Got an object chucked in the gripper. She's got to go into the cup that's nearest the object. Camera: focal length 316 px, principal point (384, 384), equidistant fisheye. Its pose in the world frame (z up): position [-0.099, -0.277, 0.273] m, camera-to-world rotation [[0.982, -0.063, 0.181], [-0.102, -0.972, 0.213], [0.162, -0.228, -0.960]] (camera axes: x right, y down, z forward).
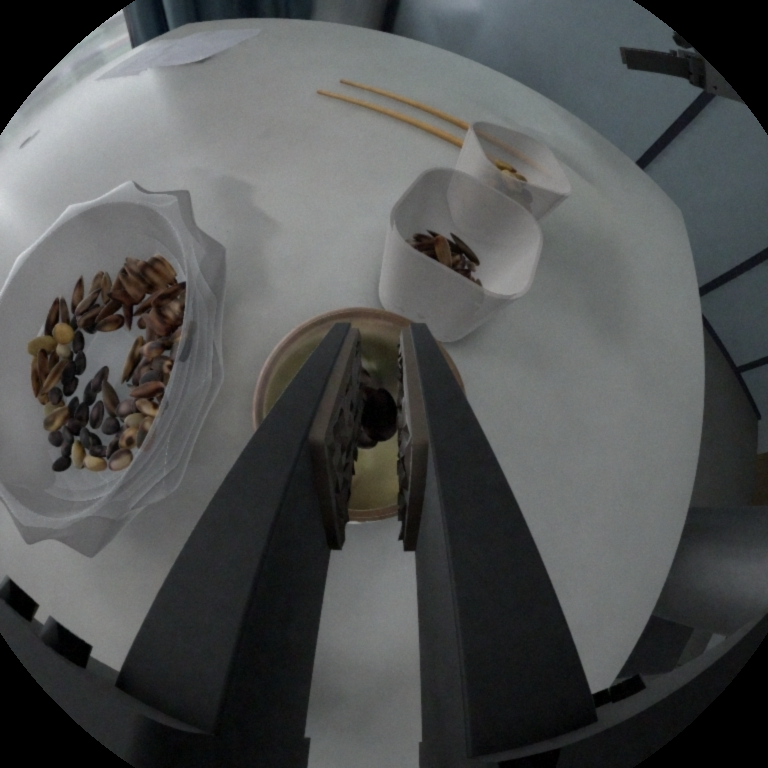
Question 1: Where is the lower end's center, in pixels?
(380, 414)

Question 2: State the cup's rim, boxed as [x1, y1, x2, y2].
[259, 312, 461, 513]

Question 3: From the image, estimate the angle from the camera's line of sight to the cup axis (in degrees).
11°

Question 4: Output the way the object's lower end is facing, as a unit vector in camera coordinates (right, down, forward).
[-0.05, 0.07, 1.00]

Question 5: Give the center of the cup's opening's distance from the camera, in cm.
9.1 cm

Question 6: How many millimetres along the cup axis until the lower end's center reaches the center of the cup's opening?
Can't tell exactly from nearly end-on: roughly 0 to 7 mm. A look from the side would help.

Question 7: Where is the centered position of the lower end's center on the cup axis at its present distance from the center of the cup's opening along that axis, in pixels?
(365, 406)

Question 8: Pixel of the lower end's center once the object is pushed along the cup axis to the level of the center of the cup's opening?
(378, 416)

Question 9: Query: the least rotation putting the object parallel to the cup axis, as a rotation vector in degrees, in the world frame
[-9, 7, 0]

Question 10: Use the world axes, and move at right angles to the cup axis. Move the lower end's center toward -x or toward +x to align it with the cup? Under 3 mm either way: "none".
-x

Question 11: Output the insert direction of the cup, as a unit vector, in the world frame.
[0.00, 0.00, -1.00]

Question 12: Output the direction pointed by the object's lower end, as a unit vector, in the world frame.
[0.13, 0.15, -0.98]

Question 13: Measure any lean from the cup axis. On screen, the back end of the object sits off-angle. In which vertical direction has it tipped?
Down

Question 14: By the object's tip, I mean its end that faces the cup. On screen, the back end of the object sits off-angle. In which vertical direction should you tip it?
Up

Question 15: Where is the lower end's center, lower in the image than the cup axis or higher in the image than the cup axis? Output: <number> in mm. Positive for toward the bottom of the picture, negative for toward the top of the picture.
2

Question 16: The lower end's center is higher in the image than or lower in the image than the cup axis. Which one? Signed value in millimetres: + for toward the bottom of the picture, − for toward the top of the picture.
2

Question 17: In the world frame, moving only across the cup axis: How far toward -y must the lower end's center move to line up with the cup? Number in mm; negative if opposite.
-3
